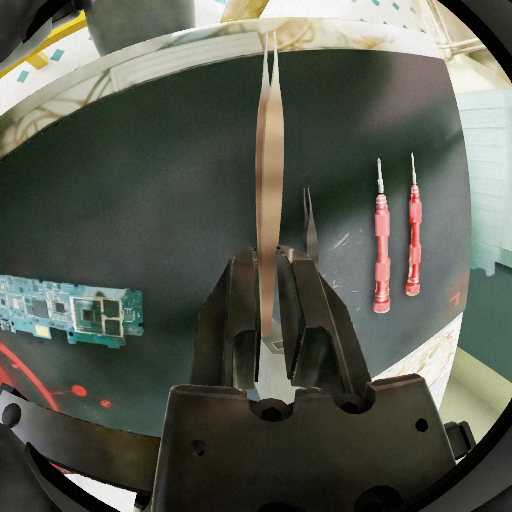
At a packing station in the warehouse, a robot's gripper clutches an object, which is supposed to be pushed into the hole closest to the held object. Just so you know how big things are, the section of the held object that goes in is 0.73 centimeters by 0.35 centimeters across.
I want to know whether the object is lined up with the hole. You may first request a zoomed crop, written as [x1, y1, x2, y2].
[230, 280, 330, 380]
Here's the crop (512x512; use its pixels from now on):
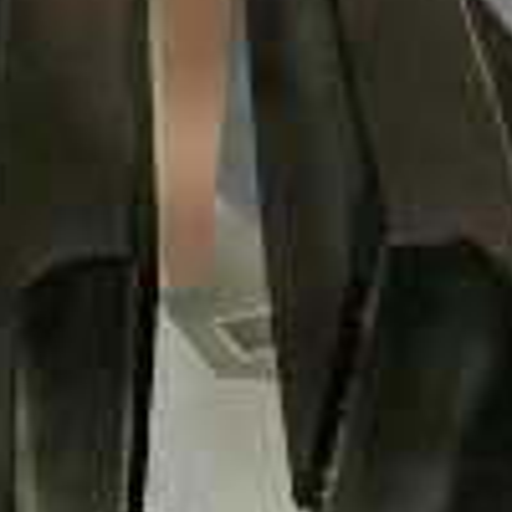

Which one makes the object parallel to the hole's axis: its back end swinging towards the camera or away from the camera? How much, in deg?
1 deg towards

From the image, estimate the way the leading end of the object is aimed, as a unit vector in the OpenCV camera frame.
[-0.01, 0.97, 0.26]

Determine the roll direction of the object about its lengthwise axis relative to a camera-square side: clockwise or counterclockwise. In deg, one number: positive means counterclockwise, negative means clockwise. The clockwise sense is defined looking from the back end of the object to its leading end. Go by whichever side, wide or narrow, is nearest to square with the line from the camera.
+32

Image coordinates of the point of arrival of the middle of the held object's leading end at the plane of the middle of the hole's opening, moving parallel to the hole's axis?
(178, 297)

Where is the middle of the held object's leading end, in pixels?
(179, 282)

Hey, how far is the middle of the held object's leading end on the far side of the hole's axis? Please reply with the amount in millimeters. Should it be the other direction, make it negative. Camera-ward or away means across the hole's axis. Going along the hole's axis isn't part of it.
+4

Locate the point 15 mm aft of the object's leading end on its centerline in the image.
(183, 137)

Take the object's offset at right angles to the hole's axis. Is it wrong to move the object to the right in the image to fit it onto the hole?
No

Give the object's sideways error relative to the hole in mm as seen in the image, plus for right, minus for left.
-9 mm

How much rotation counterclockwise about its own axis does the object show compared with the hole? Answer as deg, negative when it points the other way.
+7

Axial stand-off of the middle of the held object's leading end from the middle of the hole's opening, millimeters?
2 mm

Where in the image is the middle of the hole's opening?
(277, 327)

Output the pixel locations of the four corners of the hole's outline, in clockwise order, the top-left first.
(218, 323), (308, 300), (336, 330), (245, 354)
